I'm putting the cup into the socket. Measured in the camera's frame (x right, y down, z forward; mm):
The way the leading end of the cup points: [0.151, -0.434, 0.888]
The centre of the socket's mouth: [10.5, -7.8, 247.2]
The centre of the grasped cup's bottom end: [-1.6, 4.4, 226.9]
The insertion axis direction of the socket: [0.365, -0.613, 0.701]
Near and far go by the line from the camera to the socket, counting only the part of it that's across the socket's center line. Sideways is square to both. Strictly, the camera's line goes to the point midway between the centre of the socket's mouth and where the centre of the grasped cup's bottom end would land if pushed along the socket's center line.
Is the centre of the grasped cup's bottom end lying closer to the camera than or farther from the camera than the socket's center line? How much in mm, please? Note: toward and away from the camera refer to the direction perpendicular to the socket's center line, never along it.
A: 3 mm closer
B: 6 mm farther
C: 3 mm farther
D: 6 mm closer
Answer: A
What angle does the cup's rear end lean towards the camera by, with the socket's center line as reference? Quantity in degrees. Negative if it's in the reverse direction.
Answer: +19
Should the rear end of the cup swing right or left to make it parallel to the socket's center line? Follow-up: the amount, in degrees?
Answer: 6° left
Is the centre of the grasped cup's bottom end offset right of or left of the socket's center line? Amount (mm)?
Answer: 4 mm left
